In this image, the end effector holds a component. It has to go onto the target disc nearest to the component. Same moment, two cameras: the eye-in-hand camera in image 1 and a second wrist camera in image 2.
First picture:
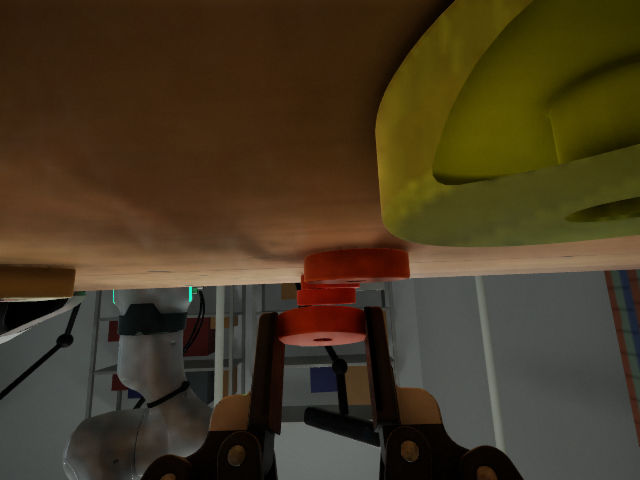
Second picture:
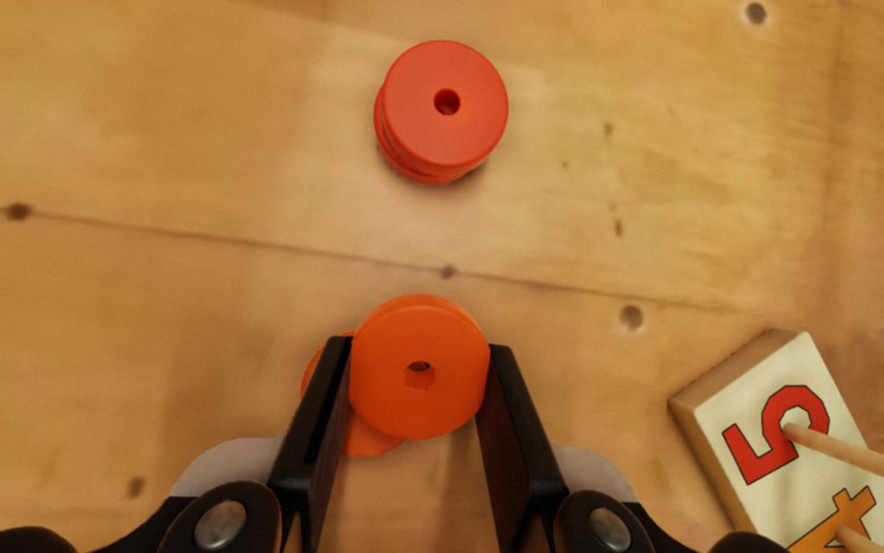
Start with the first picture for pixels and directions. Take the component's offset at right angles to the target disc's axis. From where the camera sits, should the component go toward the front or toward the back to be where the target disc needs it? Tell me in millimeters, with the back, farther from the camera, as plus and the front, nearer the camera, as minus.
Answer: -14.2 mm

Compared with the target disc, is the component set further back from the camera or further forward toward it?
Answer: Further back

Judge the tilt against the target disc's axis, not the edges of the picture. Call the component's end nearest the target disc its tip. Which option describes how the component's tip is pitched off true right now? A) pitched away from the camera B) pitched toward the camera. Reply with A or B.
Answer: A

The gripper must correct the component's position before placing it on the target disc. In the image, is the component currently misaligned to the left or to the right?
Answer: To the left
